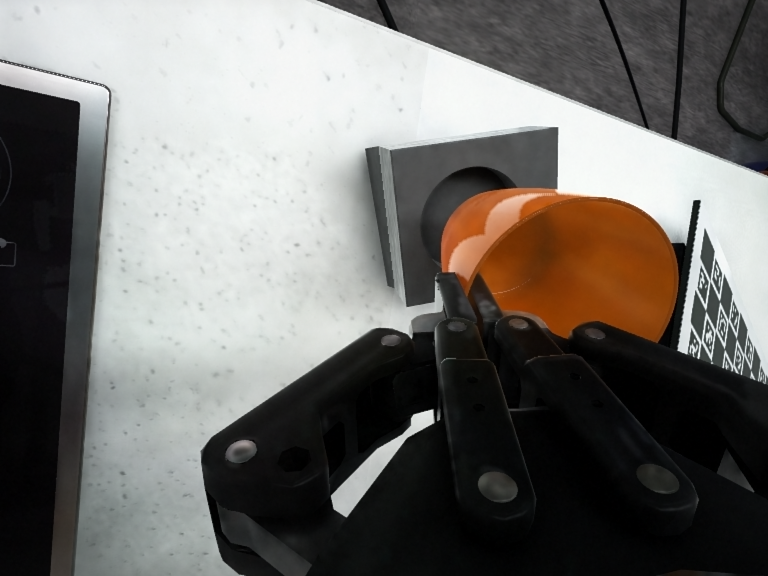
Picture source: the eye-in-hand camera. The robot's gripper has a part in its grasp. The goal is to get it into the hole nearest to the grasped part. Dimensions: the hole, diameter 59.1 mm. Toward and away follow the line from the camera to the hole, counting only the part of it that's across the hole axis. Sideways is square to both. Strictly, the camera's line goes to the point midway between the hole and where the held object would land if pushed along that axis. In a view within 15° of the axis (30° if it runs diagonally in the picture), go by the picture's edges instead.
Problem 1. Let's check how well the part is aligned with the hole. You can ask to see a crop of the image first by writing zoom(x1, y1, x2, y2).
zoom(300, 70, 600, 370)
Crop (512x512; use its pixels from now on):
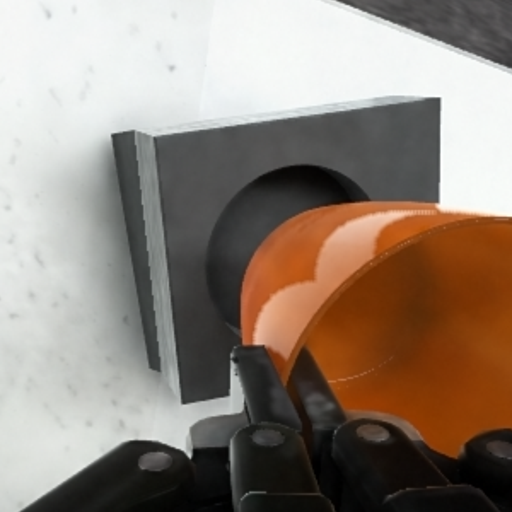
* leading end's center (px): (323,291)
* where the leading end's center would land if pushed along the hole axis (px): (291,270)
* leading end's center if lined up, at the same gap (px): (330,280)
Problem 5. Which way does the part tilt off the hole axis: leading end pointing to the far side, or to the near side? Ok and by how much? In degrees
0°
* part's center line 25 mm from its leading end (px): (357,320)
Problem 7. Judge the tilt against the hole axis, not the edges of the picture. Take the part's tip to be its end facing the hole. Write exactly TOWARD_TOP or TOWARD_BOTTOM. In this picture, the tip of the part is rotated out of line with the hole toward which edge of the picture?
TOWARD_TOP
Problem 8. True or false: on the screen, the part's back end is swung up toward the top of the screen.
False
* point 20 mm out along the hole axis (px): (321,275)
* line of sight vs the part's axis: 27°
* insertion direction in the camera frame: [-0.19, -0.33, 0.93]
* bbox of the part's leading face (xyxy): [239, 204, 405, 370]
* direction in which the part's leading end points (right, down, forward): [-0.15, -0.39, 0.91]
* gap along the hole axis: 26.6 mm
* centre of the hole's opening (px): (296,261)
